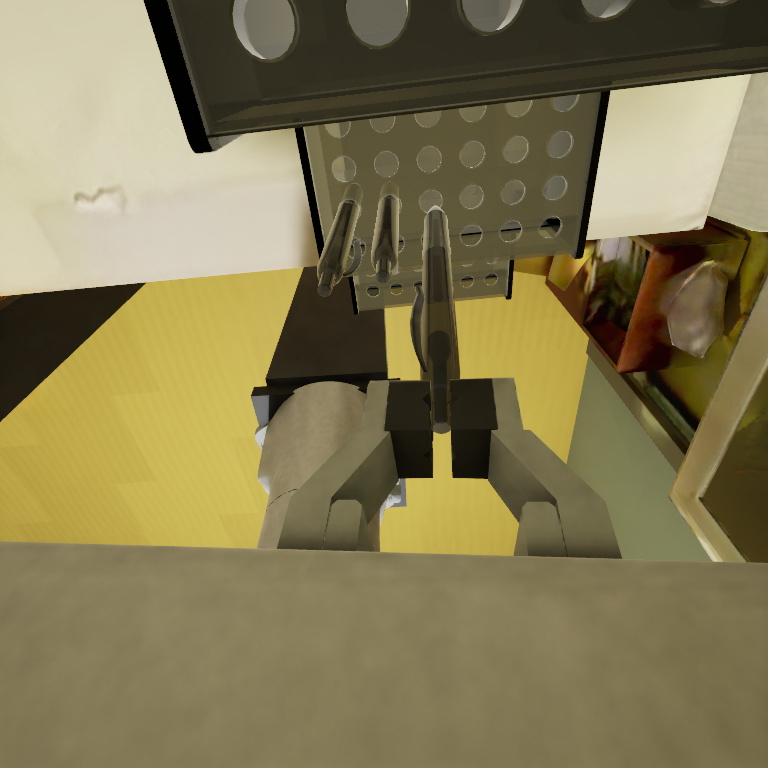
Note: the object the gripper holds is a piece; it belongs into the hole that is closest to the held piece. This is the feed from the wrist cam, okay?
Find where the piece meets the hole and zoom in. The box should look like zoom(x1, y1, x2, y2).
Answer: zoom(380, 140, 480, 240)
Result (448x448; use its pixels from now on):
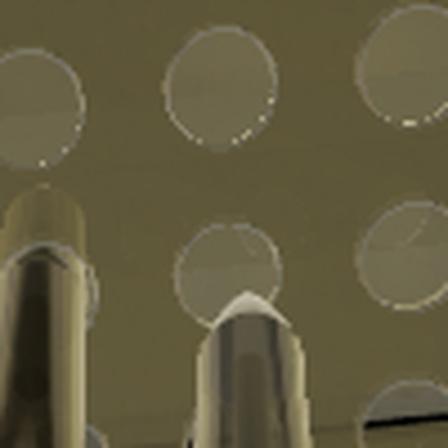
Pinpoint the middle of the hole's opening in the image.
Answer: [228, 278]
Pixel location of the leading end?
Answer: [248, 308]
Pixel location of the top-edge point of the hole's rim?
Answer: [231, 225]
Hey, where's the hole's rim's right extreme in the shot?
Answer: [278, 278]
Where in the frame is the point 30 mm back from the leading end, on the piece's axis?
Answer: [251, 419]
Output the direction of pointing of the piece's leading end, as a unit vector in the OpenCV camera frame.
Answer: [0.08, -0.64, 0.76]
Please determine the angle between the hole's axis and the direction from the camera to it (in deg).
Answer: 15°
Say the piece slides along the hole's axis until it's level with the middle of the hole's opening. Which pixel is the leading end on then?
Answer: [231, 270]
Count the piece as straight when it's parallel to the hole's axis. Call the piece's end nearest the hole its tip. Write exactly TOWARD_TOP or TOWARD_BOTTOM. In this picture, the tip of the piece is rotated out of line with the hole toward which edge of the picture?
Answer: TOWARD_TOP
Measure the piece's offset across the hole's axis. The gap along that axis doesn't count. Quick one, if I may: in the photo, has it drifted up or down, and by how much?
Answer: Up, 0.8 mm
